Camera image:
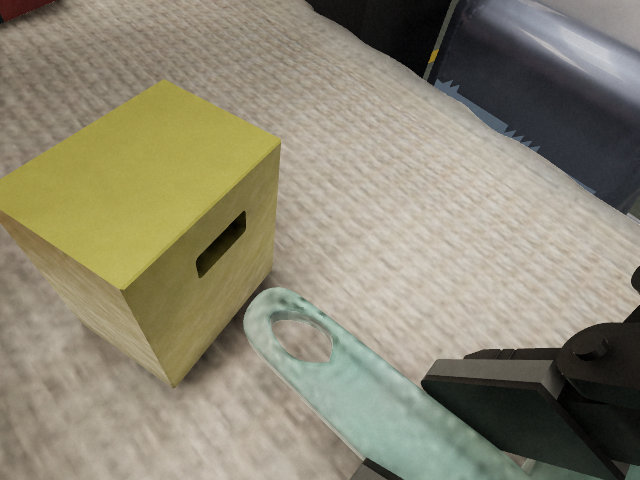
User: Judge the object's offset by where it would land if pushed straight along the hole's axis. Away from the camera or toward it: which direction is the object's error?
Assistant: Away from the camera.

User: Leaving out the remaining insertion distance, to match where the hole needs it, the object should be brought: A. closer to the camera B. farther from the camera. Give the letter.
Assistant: A

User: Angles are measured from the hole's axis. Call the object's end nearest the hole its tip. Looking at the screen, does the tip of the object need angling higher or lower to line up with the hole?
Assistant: Lower

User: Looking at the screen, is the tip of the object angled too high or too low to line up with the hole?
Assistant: Too high

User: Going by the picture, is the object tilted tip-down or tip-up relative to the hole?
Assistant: tip-up

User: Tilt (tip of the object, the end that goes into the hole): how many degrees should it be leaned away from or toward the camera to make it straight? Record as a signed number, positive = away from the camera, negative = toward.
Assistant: -7°

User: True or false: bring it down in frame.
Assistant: False

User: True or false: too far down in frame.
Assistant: True

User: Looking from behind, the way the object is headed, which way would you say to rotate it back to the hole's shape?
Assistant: Clockwise.
